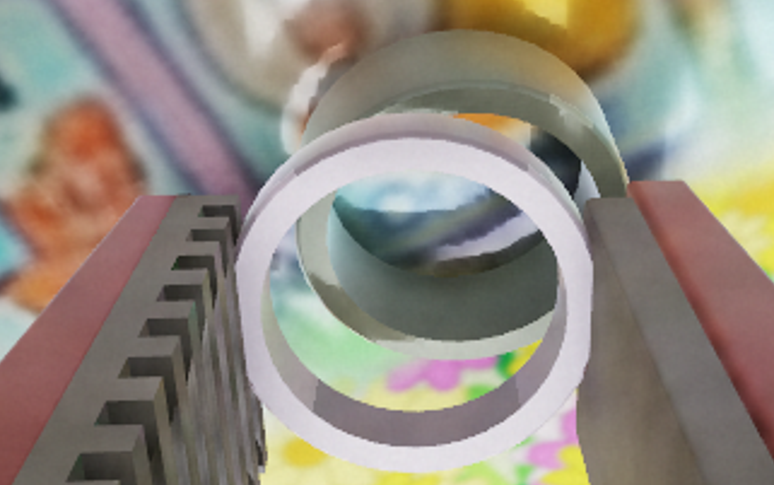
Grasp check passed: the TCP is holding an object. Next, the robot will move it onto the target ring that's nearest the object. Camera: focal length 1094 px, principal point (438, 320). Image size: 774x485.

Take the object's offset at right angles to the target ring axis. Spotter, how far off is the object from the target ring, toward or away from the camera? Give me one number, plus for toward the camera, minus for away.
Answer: +0.7 mm
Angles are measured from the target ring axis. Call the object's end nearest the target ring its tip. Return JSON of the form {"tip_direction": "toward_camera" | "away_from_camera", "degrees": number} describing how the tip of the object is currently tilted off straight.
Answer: {"tip_direction": "away_from_camera", "degrees": 14}
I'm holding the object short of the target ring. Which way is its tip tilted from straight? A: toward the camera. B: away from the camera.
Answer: B
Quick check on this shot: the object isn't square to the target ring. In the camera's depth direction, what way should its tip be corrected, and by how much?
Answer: Toward the camera, 14°
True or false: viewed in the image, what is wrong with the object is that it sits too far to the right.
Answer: False
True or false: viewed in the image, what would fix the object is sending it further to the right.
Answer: True
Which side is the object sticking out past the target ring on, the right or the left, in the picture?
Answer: left
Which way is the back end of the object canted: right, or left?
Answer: It's canted left.
